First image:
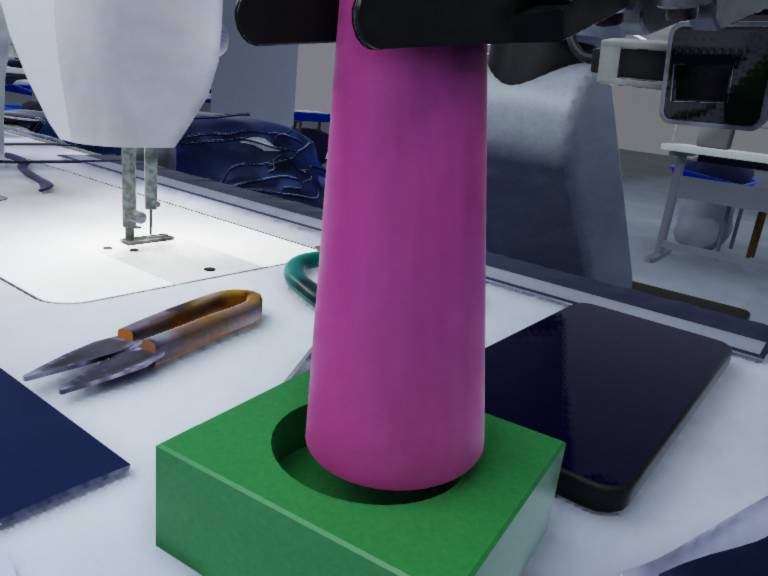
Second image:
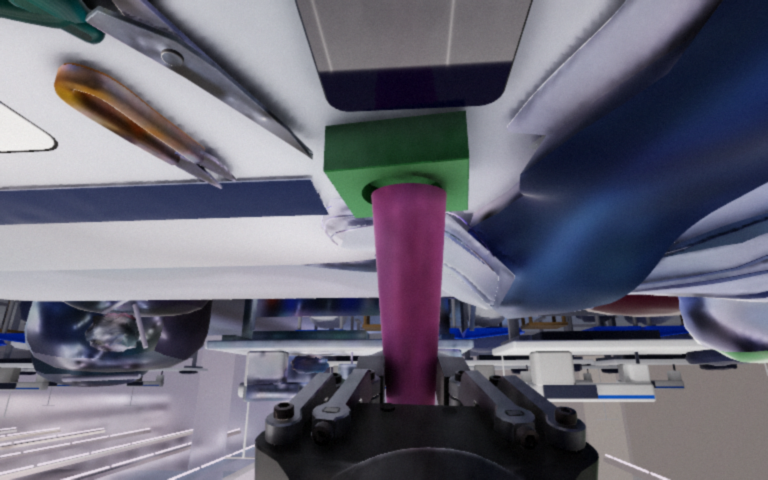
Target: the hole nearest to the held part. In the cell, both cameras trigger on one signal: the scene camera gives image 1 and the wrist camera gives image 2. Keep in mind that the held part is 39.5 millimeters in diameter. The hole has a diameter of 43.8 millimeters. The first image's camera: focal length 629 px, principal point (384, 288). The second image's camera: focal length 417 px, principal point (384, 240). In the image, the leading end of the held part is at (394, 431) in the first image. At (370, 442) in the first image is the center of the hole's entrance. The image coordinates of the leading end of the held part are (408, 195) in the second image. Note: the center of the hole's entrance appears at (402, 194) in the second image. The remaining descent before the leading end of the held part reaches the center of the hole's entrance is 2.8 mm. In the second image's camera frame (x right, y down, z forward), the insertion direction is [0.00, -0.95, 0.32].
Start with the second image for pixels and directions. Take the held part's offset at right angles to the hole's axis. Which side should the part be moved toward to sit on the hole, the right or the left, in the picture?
left
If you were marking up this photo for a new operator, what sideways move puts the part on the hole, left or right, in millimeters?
Left, 3.4 mm
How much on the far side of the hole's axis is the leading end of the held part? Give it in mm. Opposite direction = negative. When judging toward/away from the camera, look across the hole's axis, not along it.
-3.8
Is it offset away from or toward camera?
Toward
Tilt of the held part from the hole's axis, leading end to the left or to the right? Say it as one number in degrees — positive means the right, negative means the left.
+0.9
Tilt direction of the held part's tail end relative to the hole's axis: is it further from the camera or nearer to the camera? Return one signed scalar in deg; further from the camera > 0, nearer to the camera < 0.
+5.9
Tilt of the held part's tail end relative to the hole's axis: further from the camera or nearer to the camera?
further
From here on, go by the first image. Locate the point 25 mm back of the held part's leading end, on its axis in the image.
(399, 330)
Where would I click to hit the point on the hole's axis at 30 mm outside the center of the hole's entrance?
(385, 316)
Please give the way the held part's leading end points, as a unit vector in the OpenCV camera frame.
[-0.03, 0.93, 0.36]
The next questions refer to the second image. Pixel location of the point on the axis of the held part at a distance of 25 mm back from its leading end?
(409, 242)
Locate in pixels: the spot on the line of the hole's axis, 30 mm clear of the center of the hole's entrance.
(403, 247)
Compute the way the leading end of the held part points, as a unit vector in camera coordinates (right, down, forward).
[0.01, -0.98, 0.22]
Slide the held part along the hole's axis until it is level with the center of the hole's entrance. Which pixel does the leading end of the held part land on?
(408, 190)
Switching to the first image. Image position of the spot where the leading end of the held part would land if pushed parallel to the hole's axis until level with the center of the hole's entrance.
(393, 443)
